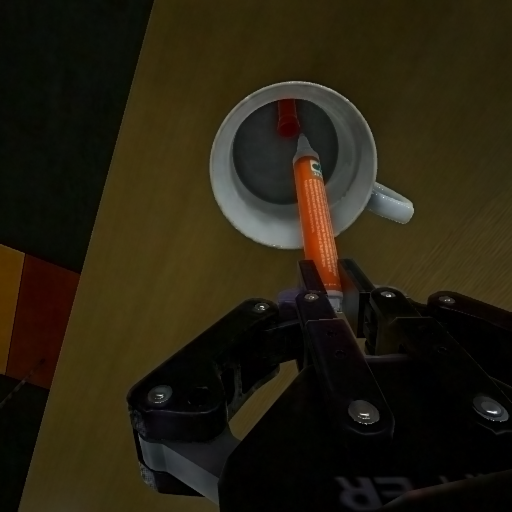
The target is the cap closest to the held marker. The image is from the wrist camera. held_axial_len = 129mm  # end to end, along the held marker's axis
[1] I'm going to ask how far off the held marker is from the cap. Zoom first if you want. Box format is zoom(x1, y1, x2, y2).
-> zoom(250, 90, 350, 190)
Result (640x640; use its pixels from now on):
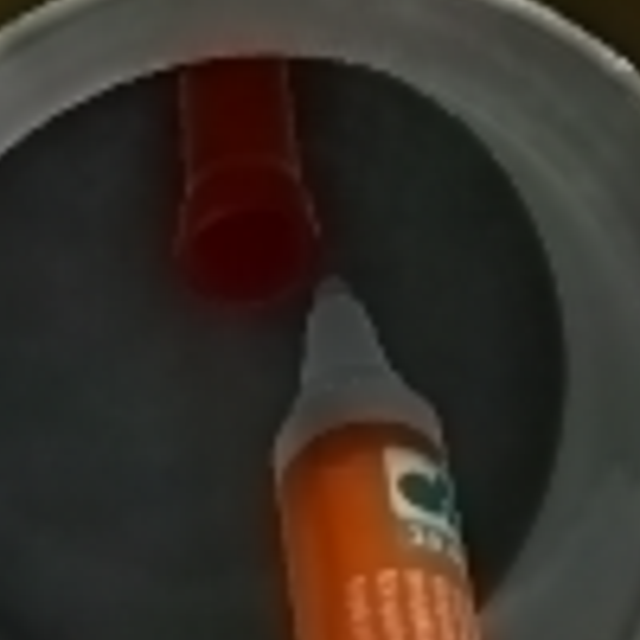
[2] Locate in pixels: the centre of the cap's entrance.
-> [248, 255]
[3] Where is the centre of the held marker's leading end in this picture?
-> [331, 287]
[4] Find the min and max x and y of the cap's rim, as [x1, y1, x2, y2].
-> [189, 210, 307, 298]
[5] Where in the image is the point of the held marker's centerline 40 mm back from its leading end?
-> [374, 555]
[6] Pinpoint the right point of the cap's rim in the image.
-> [307, 246]
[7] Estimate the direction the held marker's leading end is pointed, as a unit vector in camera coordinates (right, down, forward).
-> [-0.03, -0.83, 0.55]
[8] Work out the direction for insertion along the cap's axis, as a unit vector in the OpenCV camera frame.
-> [-0.02, -0.91, 0.42]
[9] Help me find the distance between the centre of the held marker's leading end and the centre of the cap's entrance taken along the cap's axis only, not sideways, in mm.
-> 8.6 mm
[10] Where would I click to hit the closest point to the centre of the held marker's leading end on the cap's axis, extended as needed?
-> [253, 315]
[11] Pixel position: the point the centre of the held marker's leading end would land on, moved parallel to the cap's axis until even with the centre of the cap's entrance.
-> [325, 226]
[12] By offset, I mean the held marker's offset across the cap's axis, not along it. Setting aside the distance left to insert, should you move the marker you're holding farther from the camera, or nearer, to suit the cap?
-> Farther
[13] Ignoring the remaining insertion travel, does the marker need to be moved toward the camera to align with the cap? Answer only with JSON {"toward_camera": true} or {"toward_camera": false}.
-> {"toward_camera": false}
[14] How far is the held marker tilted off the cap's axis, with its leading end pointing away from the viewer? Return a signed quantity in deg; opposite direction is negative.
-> +9
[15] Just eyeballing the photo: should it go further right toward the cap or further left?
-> It should go further left.
